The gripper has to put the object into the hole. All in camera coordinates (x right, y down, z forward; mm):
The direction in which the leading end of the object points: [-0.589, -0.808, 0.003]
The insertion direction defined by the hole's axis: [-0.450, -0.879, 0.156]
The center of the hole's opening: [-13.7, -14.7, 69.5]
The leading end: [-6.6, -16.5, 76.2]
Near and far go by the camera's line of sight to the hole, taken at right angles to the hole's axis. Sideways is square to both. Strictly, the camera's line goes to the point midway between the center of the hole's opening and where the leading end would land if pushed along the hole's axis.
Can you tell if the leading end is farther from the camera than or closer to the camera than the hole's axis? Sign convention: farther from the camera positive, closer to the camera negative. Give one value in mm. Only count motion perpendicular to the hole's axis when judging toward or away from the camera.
6.7

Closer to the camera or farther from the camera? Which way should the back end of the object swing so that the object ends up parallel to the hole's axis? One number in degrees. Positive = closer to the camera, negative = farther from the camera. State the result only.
9

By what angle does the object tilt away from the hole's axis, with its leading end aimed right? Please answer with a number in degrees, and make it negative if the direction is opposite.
-9

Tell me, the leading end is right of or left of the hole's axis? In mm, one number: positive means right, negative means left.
7.4
